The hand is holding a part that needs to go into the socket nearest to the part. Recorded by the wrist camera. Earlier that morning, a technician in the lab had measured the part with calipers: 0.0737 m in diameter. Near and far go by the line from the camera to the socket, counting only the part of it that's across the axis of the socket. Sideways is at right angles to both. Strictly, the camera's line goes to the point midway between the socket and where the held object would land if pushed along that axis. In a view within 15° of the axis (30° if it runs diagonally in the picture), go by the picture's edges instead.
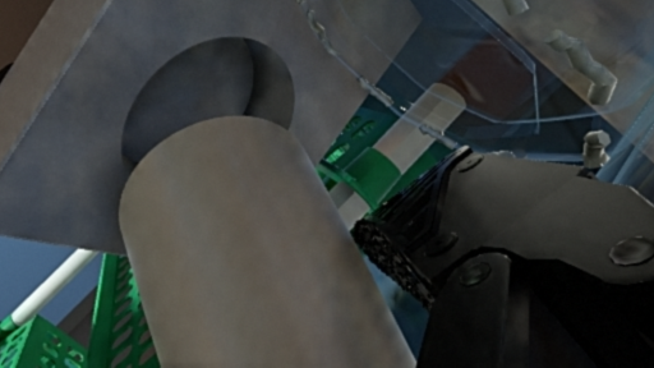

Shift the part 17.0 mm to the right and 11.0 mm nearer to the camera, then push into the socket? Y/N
No. Swing the part's rear end 10.2° to the right and 7.6° further from the camera, pivoting on its leading end. Then make that move, and slide it straight in.
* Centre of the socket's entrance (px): [217, 129]
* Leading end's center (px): [220, 201]
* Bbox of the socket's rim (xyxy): [121, 36, 294, 209]
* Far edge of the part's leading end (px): [263, 250]
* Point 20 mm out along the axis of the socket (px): [243, 156]
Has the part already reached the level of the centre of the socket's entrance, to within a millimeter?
No
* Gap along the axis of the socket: 19.3 mm
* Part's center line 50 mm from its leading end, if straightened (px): [306, 312]
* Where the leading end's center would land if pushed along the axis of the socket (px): [198, 172]
